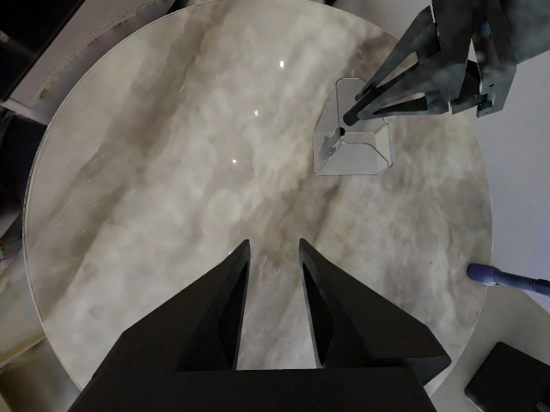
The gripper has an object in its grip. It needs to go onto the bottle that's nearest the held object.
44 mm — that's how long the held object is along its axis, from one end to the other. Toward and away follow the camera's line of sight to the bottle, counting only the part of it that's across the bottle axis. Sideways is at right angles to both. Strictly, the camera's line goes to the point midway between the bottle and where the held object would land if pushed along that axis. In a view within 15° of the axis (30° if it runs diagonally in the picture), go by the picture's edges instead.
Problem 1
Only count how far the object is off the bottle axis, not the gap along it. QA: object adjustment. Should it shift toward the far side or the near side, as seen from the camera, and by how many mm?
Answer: Near side, 3.3 mm
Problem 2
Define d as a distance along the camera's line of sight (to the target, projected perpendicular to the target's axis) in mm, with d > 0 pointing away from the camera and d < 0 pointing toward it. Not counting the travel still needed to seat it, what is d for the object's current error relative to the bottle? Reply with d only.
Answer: 3.3
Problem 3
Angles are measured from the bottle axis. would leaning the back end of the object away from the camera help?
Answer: no
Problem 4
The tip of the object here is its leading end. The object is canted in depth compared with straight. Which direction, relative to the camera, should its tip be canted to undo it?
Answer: Away from the camera
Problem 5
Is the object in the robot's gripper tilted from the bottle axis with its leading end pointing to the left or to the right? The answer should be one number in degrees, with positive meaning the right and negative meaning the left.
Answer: -13
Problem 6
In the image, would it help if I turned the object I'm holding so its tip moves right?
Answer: Yes
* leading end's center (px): [349, 119]
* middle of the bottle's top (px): [340, 131]
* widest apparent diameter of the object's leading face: 15 px
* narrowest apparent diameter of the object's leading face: 11 px
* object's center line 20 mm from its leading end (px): [360, 109]
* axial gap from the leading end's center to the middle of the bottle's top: 24.6 mm
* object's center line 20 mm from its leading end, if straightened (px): [356, 109]
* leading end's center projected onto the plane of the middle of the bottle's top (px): [341, 130]
